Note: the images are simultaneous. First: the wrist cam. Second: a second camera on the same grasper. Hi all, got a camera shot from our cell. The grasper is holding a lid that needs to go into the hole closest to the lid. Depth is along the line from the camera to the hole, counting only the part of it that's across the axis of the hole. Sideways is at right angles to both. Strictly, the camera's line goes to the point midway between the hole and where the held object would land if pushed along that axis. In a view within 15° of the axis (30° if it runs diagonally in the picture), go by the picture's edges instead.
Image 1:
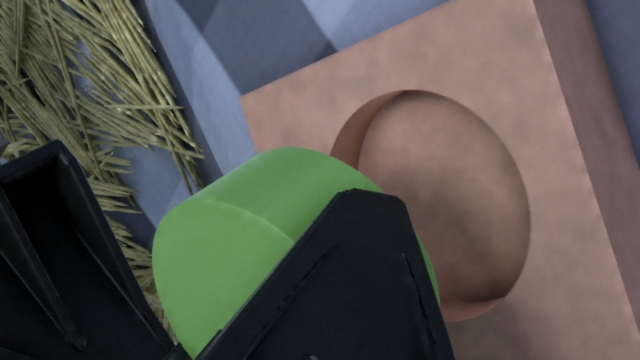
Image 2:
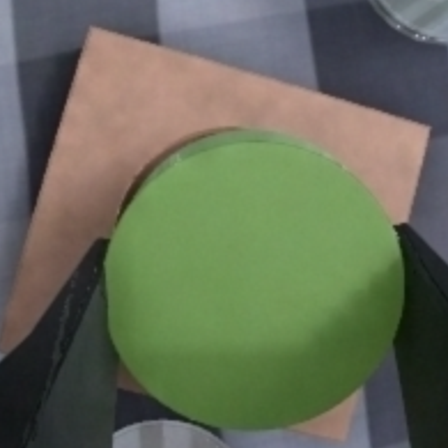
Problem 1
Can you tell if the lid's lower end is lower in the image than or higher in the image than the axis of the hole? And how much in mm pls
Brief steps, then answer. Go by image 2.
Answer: Leading end at (250, 261), hole at (230, 243)
Gap along the axis ≈ 34.2 mm
Pushed straight in, it lands at (229, 253)
Its miss has a component of 9.6 px down in the image
Scale that way ≈ 4.36 px/mm
Offset = 9.6 / 4.36 = 2.2 mm
Answer: 2.2 mm lower

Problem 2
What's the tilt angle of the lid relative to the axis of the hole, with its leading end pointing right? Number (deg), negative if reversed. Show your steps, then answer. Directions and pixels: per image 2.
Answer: Leading end at (250, 261)
20 mm back along its center line: (254, 291)
If it were straight, that would be at (267, 267)
The difference has a component of 12.7 px left
At about 6.06 px/mm, that's 12.7 / 6.06 = 2.1 mm
Its back end leans asin(2.1 / 20) = 6° that way, so its leading end points right
Answer: 6

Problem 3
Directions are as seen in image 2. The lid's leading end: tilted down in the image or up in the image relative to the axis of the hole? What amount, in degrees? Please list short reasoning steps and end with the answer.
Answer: Leading end at (250, 261)
20 mm back along its center line: (254, 291)
If it were straight, that would be at (267, 267)
The difference has a component of 23.7 px down in the image
At about 6.1 px/mm, that's 23.7 / 6.1 = 3.9 mm
Its back end leans asin(3.9 / 20) = 11° that way, so its leading end points up in the image
Answer: 11 degrees up
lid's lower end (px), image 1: (325, 264)
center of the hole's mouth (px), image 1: (418, 208)
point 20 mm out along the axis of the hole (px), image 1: (365, 233)
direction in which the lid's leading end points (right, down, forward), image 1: [0.59, -0.44, 0.68]
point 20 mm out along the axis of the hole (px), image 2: (241, 246)
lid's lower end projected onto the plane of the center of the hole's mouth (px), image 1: (422, 217)

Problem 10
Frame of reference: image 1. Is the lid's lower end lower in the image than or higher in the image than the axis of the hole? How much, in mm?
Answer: 2.2 mm lower
